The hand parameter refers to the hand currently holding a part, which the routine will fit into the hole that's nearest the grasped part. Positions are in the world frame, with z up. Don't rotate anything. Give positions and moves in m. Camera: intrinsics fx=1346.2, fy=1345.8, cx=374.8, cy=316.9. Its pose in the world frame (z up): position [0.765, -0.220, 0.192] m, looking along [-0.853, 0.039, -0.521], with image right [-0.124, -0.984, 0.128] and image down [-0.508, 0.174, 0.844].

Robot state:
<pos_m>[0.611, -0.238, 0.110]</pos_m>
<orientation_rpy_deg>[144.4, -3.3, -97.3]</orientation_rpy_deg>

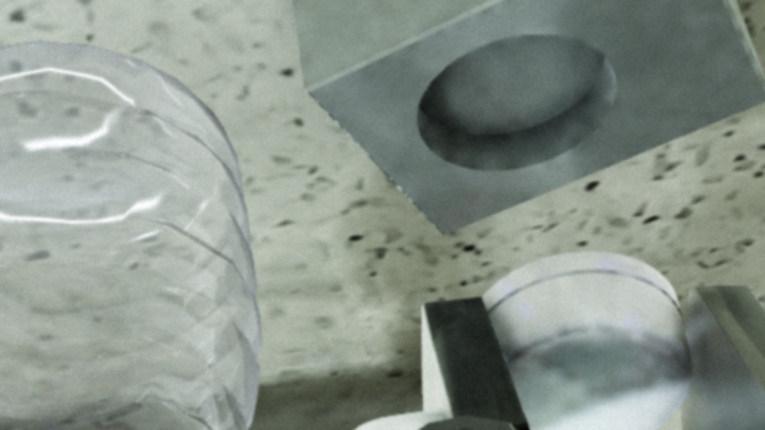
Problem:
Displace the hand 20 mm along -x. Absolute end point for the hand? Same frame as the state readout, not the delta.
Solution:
[0.591, -0.238, 0.110]
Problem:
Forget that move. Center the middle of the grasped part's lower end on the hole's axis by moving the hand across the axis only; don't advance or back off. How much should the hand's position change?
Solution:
[0.002, 0.000, 0.000]
